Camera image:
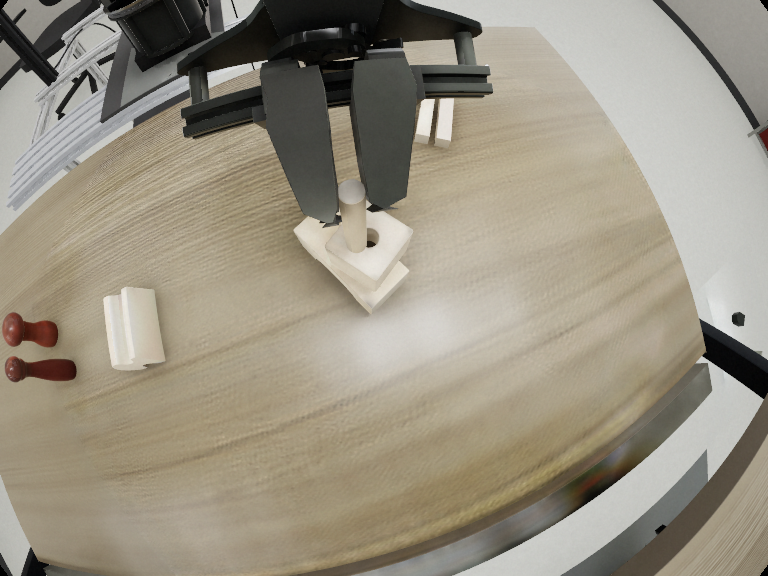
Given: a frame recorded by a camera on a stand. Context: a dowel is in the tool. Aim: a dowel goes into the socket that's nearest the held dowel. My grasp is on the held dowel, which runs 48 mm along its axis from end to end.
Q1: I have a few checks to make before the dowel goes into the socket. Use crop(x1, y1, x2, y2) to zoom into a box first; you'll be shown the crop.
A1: crop(310, 190, 410, 290)
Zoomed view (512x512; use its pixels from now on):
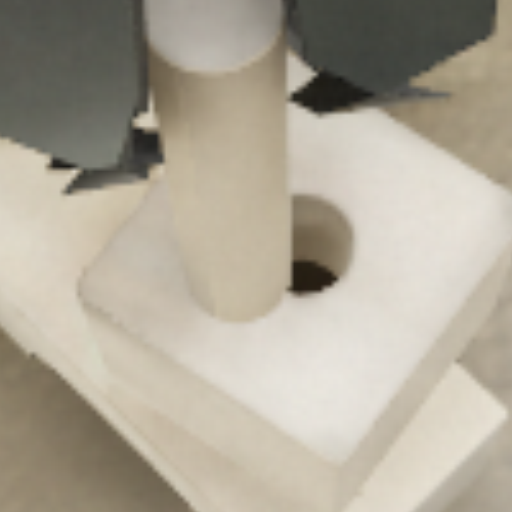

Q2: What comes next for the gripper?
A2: Swing the dowel's tail end 2 deg towards the camera, pivoting on its leading end. Move the dowel 5.6 mm right and 2.8 mm away from the camera. Then slide it straight in.
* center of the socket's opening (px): (300, 243)
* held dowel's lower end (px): (238, 275)
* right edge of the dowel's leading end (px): (291, 272)
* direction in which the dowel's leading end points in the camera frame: [-0.04, 0.22, 0.97]
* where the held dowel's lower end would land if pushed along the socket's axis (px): (238, 277)
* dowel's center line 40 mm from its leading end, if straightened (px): (216, 83)
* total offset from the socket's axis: 6.3 mm
